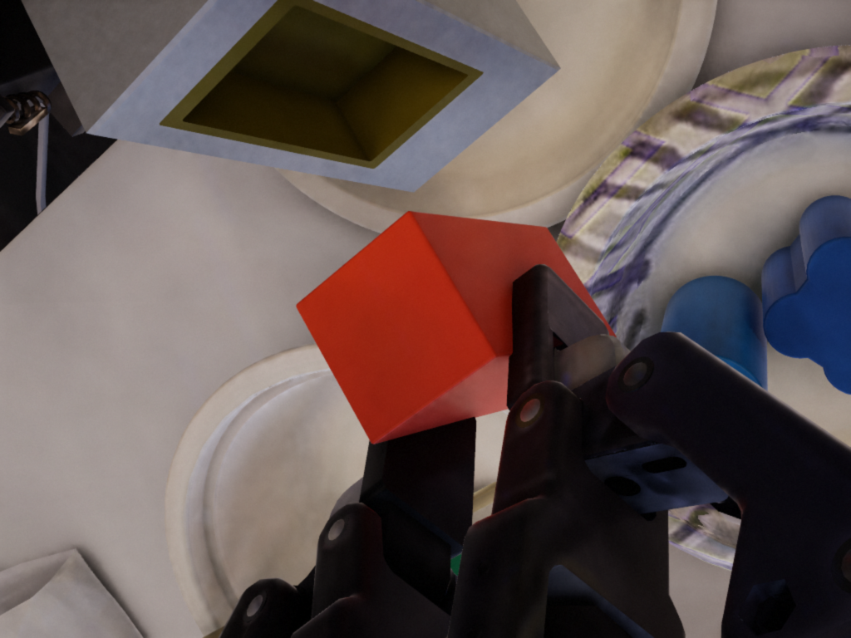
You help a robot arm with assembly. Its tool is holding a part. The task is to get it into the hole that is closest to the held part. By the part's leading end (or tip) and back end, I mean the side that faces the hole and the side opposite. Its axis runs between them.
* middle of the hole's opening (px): (339, 95)
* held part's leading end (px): (432, 261)
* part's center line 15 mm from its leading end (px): (470, 324)
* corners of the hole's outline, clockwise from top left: (294, 4), (469, 75), (370, 161), (181, 121)
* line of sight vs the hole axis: 61°
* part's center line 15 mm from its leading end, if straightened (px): (469, 324)
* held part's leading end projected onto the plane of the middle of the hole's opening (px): (349, 118)
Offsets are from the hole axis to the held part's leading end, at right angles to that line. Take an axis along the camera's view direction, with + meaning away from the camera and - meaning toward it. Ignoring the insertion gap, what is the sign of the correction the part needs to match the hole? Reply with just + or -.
-
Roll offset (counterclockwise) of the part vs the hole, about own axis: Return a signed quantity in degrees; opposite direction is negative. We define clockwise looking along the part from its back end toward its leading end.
0
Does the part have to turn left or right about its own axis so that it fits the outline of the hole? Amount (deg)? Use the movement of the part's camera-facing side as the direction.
0°
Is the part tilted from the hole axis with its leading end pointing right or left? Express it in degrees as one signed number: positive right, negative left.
-1
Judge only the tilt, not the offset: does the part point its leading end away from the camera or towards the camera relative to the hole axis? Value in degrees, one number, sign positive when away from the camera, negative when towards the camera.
-1
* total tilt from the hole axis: 2°
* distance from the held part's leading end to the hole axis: 10.3 mm
